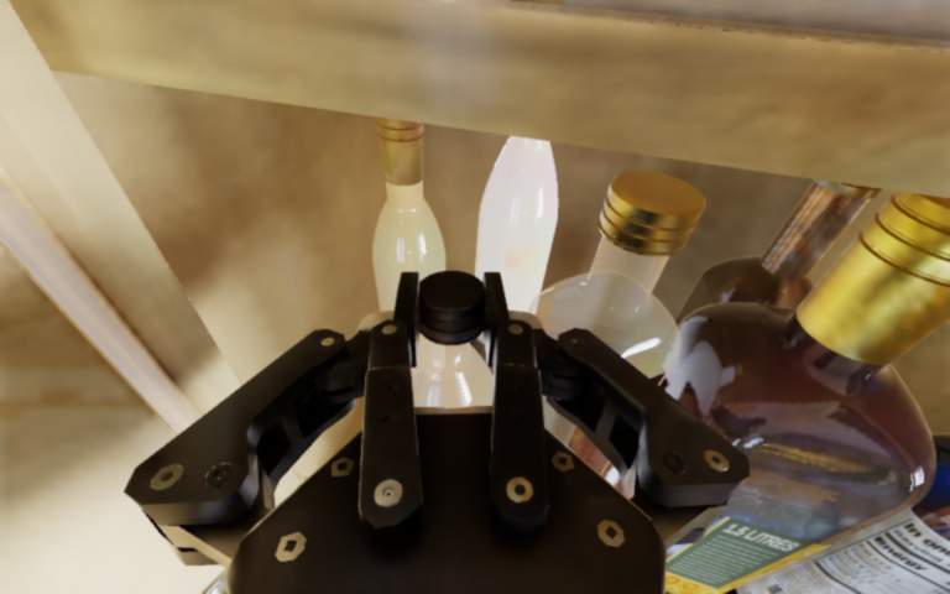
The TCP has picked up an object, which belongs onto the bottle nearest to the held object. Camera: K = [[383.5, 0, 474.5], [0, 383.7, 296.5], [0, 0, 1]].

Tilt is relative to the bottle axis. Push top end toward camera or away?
toward
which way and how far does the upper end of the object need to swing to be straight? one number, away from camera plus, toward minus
-7°
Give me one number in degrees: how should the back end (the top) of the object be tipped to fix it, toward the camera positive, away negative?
+7°
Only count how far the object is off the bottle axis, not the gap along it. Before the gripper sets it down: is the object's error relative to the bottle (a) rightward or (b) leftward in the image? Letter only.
a
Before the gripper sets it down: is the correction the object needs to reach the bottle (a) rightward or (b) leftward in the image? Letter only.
b
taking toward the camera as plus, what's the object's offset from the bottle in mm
+1.8 mm
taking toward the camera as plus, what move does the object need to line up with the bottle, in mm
-1.8 mm
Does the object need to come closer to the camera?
No.
